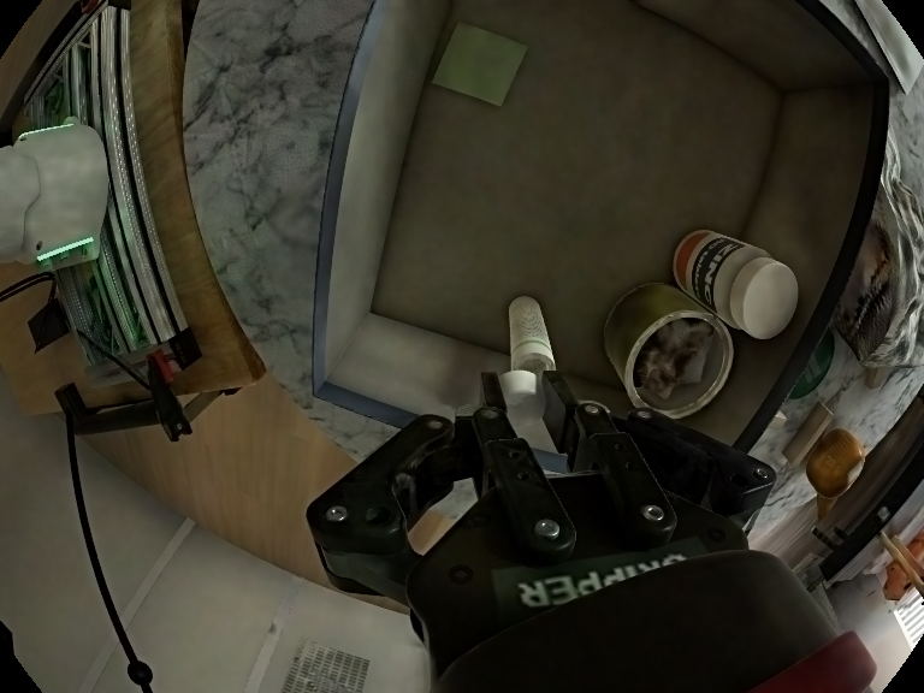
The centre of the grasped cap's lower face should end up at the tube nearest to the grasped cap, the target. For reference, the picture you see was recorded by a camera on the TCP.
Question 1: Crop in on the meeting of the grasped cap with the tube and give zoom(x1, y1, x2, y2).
zoom(440, 310, 570, 440)
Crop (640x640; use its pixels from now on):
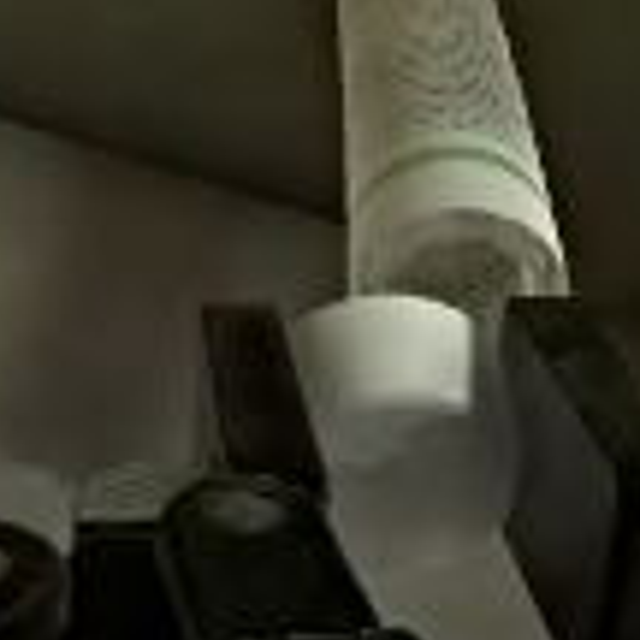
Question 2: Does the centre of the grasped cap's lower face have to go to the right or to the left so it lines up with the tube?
right
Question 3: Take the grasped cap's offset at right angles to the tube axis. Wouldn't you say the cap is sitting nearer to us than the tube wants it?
Yes
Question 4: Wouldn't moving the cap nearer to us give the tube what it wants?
No
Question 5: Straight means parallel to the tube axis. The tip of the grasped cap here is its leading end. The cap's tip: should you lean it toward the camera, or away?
away
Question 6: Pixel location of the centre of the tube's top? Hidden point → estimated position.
(460, 304)
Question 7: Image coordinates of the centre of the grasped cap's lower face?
(377, 391)
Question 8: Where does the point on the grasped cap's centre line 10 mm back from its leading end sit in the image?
(391, 462)
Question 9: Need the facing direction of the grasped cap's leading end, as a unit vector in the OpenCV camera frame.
[-0.01, -0.56, 0.83]
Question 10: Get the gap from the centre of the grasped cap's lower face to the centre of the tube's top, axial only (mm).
21.7 mm
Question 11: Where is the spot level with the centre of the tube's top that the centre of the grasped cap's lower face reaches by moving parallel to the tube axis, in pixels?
(370, 282)
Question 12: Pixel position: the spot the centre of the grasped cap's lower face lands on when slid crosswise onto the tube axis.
(476, 414)
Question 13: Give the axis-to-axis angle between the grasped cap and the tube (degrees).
11 degrees
